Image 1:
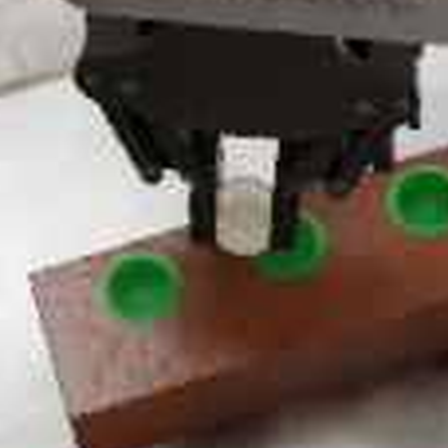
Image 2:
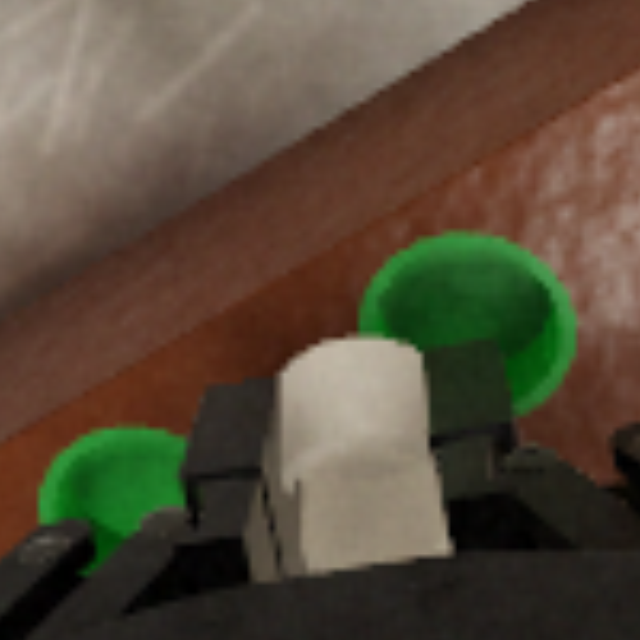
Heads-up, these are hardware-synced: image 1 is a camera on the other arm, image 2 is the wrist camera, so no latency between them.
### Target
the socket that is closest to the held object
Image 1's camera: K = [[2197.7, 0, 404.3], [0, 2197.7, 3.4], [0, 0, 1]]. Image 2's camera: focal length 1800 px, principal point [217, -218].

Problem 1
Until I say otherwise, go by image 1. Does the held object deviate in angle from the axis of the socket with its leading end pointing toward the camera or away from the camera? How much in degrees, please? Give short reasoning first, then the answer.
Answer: Leading end at [245, 224]
10 mm back along its center line: [244, 212]
If it were straight, that would be at [243, 206]
The difference has a component of 5.3 px toward the camera
At about 3.16 px/mm, that's 5.3 / 3.16 = 1.7 mm
Its tail end leans asin(1.7 / 10) = 10° that way, so its leading end points away from the camera
Answer: Away, 10°

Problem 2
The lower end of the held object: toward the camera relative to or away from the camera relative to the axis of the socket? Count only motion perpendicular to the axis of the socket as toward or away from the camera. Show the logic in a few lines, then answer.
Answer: Image 1: leading end at [245, 224], socket at [285, 243]
Image 2: leading end at [361, 405], socket at [466, 331]
Let g be the gap along the axis, d the offset away from image 1's camera, and s the offset to the right in image 1
s ≈ -10.8 mm
In image 1 it looks 6.1 mm out along the axis: 0.47 g + 0.88 d + 0.02 s = 6.1
In image 2 it looks 7.0 mm out along the axis: 0.52 g - 0.81 d - 0.27 s = 7.0
Solving: g = 10.4 mm, d = 1.6 mm
Answer: Away

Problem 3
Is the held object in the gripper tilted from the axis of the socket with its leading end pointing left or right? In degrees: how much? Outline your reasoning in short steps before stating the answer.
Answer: Leading end at [245, 224]
10 mm back along its center line: [244, 212]
If it were straight, that would be at [243, 206]
The difference has a component of 1.0 px right
At about 3.62 px/mm, that's 1.0 / 3.62 = 0.3 mm
Its tail end leans asin(0.3 / 10) = 2° that way, so its leading end points left
Answer: Left, 2°
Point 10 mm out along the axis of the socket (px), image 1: [284, 226]
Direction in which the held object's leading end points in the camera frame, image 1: [-0.06, 0.42, 0.91]
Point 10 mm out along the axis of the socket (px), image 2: [469, 386]
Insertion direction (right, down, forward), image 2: [0.11, -0.25, 0.96]
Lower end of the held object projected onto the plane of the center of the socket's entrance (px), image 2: [364, 348]
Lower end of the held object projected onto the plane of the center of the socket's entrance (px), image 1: [247, 241]

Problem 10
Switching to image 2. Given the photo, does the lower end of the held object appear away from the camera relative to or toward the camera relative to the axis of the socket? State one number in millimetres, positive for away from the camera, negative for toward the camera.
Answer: 2.4
